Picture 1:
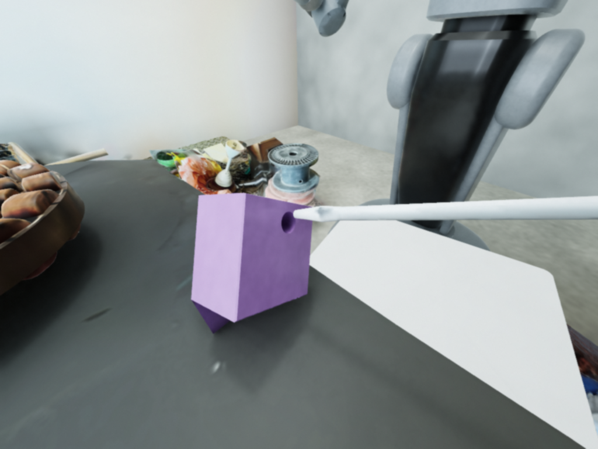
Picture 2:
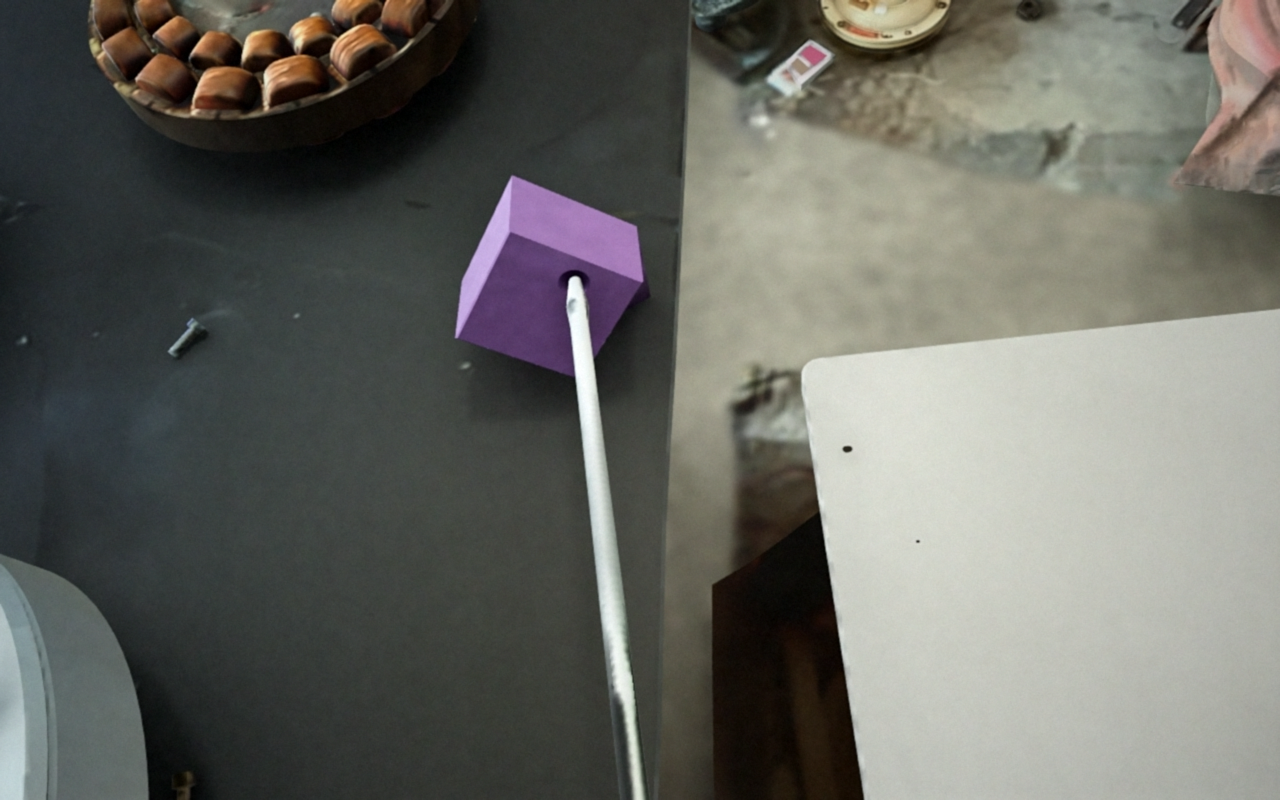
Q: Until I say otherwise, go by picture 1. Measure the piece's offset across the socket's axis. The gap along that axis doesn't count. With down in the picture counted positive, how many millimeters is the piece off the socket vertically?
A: -3.3 mm
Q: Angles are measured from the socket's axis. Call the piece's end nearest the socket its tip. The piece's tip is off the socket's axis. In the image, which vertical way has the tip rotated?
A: Down
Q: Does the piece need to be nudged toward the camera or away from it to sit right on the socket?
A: Away from it
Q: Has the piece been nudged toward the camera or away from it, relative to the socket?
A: Toward it
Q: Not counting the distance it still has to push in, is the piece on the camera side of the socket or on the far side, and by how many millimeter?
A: On the camera side, 1.2 mm.
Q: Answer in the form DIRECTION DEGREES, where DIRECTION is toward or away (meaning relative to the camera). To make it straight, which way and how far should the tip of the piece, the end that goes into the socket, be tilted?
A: away 2
